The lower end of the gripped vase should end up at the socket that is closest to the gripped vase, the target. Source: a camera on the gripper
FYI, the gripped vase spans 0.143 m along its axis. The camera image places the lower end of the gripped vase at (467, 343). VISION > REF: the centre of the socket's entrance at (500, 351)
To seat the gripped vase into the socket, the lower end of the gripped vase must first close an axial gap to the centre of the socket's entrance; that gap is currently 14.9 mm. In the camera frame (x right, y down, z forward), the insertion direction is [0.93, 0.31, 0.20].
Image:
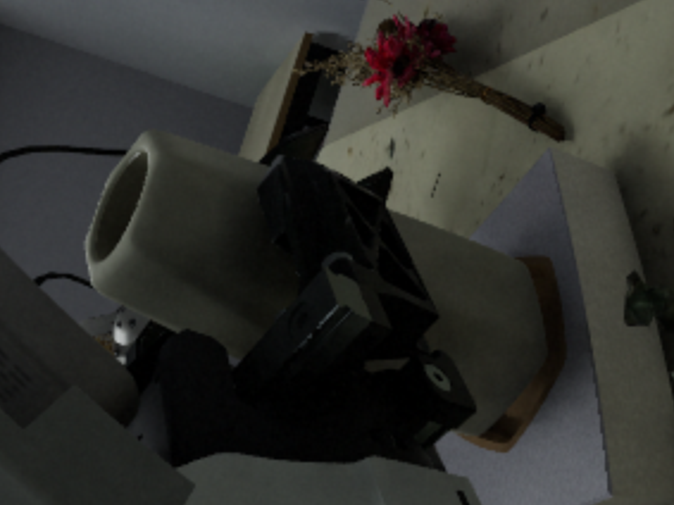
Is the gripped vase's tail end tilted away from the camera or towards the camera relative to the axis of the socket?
towards

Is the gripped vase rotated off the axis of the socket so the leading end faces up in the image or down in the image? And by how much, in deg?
down, 4°

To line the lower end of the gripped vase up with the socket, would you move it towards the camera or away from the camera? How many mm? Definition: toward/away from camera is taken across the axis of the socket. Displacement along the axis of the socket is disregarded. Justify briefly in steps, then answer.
Leading end at (467, 343), socket at (500, 351)
Gap along the axis ≈ 14.9 mm
Pushed straight in, it lands at (499, 350)
Its miss has a component of 1.0 px away from the camera
Scale that way ≈ 1.32 px/mm
Offset = 1.0 / 1.32 = 0.8 mm
Answer: towards, 0.8 mm

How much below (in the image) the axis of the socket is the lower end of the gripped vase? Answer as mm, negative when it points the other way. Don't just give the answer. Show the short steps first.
Leading end at (467, 343), socket at (500, 351)
Gap along the axis ≈ 14.9 mm
Pushed straight in, it lands at (499, 350)
Its miss has a component of 0.7 px up in the image
Scale that way ≈ 2.53 px/mm
Offset = 0.7 / 2.53 = 0.3 mm
Answer: -0.3

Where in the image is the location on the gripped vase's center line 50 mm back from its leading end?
(376, 310)

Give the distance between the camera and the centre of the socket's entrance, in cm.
24.8 cm

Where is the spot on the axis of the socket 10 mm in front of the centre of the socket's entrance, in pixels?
(479, 346)

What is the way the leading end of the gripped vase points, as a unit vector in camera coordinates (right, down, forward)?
[0.74, 0.42, 0.52]
